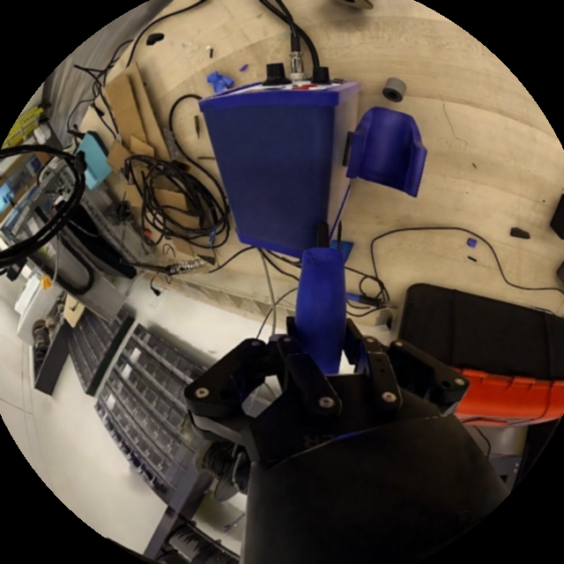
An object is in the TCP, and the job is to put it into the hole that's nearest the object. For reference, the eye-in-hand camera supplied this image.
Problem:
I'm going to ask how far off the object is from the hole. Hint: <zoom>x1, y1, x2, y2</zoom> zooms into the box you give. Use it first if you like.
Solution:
<zoom>270, 50, 490, 270</zoom>
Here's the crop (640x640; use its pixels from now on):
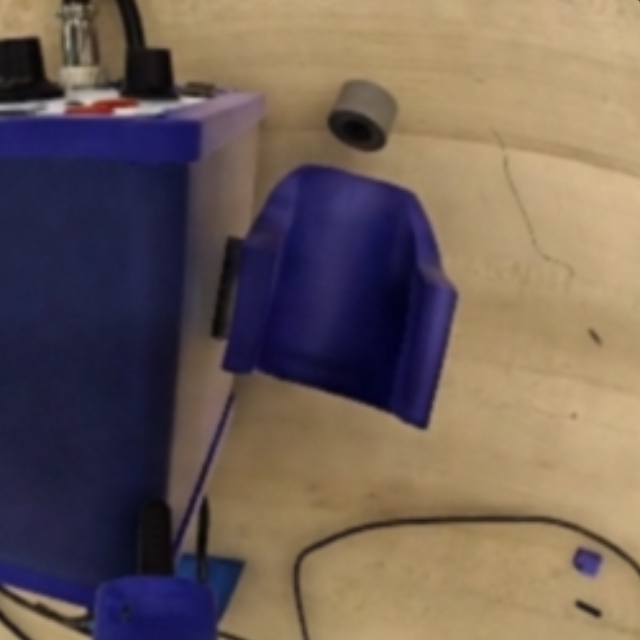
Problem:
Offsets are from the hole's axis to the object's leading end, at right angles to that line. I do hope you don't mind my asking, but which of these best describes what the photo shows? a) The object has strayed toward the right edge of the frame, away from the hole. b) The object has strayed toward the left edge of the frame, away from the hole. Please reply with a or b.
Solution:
b
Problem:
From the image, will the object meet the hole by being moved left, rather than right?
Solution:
No
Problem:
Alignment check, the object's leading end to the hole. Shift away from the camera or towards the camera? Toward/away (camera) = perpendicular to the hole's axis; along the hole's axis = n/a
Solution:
Towards
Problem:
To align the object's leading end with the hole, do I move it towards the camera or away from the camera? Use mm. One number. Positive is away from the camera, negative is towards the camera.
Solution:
-5.6
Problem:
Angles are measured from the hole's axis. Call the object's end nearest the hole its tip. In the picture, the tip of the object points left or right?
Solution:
left
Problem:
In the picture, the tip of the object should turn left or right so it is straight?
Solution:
right
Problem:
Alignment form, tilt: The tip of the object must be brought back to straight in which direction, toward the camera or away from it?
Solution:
The tip must be brought back 20° toward the camera.
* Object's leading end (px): (156, 502)
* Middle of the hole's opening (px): (356, 131)
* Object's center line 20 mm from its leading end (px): (155, 575)
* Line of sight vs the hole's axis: 49°
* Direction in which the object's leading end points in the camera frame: [0.06, -0.99, 0.08]
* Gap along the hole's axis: 133.1 mm
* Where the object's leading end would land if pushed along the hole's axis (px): (328, 129)
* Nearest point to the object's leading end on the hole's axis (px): (183, 514)
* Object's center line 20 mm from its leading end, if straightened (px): (123, 569)
